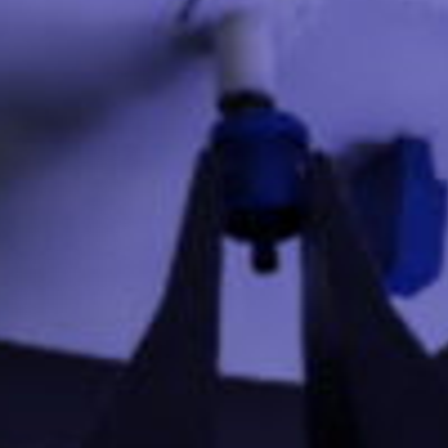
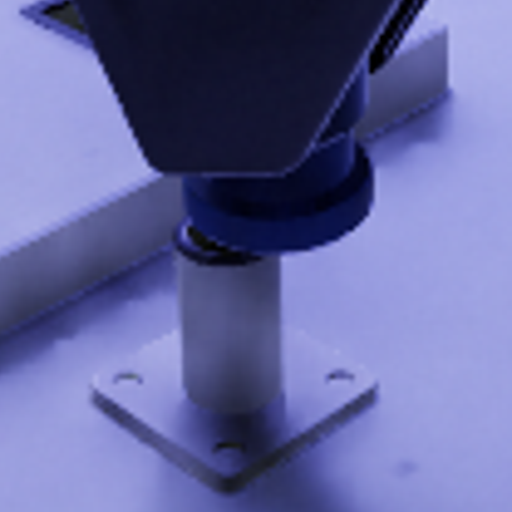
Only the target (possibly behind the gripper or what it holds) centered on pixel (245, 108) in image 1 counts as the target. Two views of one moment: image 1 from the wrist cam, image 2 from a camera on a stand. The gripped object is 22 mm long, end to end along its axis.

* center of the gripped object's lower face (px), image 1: (258, 134)
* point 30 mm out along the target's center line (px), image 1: (253, 297)
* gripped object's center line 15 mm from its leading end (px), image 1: (261, 224)
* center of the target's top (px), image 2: (226, 230)
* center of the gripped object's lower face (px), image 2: (279, 203)
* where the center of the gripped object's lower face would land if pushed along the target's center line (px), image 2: (279, 227)
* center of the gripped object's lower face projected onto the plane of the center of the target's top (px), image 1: (258, 121)

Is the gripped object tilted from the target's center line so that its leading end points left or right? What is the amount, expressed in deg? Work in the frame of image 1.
1 deg right

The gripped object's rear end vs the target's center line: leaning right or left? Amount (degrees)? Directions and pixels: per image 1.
1 deg left

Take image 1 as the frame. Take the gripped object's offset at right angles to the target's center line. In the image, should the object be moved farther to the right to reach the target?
No

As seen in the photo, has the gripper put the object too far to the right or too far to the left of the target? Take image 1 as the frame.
It has put it too far to the right.

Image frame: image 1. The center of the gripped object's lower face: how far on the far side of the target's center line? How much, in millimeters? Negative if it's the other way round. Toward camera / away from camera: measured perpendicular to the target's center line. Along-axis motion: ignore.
4
